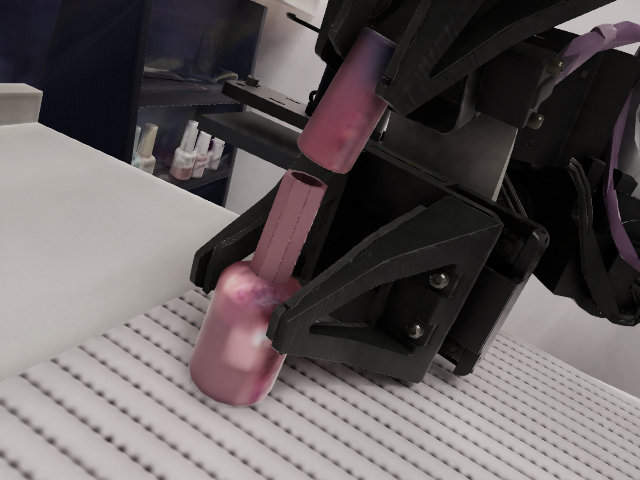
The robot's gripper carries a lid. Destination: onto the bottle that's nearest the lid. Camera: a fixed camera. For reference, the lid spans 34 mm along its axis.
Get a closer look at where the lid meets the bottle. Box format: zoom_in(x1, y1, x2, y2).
zoom_in(200, 0, 490, 290)
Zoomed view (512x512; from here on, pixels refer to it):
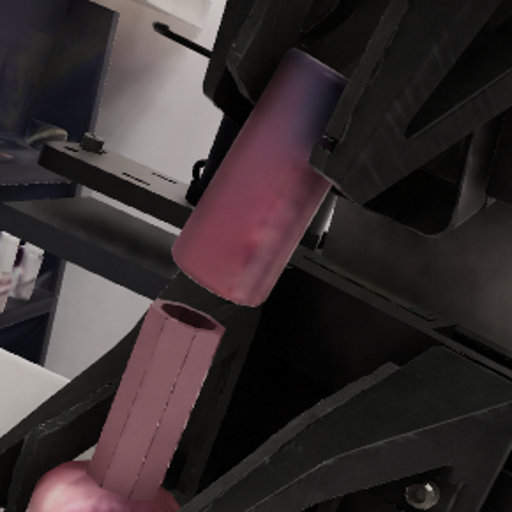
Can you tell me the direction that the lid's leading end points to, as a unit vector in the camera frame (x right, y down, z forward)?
[-0.49, 0.78, 0.38]
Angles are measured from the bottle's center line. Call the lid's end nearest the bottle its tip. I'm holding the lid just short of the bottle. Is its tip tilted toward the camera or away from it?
Away from the camera.
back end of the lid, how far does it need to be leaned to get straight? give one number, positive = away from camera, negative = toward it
+3°
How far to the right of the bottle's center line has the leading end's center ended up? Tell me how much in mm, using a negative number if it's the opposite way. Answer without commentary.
1.8
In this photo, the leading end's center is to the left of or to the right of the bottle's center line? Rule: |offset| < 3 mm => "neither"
neither
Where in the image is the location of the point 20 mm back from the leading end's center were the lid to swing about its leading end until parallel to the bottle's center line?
x=266, y=151
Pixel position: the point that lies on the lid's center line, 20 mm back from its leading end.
x=284, y=161
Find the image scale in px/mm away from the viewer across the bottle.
1.7
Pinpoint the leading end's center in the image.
x=215, y=279
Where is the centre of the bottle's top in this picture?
x=188, y=316
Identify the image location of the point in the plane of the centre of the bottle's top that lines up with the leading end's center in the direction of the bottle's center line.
x=200, y=317
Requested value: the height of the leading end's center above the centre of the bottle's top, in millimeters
6.3
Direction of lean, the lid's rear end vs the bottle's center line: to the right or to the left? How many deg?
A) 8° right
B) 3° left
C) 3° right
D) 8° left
A
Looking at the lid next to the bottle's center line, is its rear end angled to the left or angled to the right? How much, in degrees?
8° right
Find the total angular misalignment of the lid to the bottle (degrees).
9
